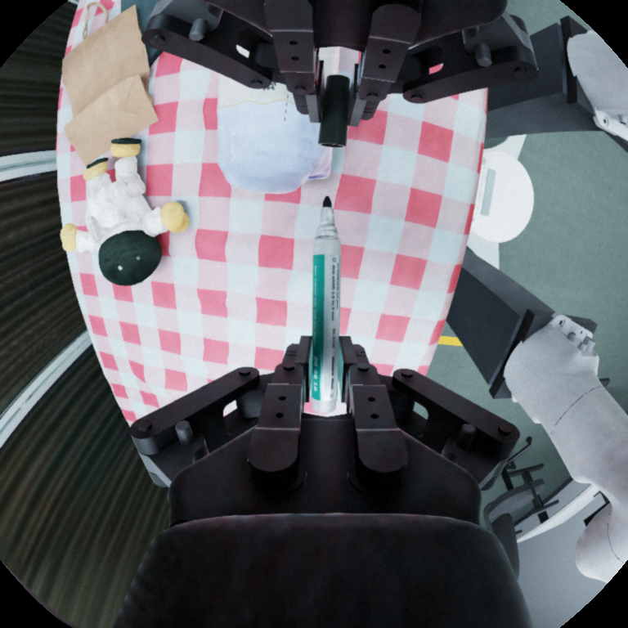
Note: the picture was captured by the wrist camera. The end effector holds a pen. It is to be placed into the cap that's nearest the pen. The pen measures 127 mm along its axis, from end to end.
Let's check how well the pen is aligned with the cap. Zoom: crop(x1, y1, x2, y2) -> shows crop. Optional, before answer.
crop(260, 110, 410, 260)
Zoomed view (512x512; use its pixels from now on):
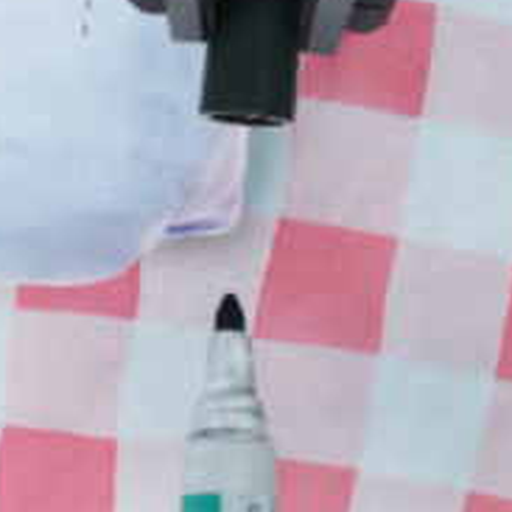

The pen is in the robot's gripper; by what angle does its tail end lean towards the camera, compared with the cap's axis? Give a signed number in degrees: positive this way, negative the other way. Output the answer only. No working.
22.4

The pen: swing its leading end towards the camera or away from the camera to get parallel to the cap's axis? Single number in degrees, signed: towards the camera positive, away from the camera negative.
22.4

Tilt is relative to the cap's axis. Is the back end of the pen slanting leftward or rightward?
It slants rightward.

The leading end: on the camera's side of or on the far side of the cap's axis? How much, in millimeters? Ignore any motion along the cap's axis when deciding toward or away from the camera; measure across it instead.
Can't tell exactly from this view: probably between 10.0 mm to the camera's side and 8.0 mm to the far side. A closer look or another angle would help.
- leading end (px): (230, 294)
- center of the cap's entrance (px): (246, 120)
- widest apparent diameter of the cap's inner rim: 76 px
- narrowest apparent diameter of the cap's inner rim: 9 px
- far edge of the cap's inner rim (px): (246, 124)
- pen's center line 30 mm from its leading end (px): (229, 465)
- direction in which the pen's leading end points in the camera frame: [0.01, -0.99, -0.10]
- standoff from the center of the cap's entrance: 30.7 mm
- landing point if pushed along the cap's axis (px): (246, 119)
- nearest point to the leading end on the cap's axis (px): (230, 293)
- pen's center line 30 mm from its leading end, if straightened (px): (214, 461)
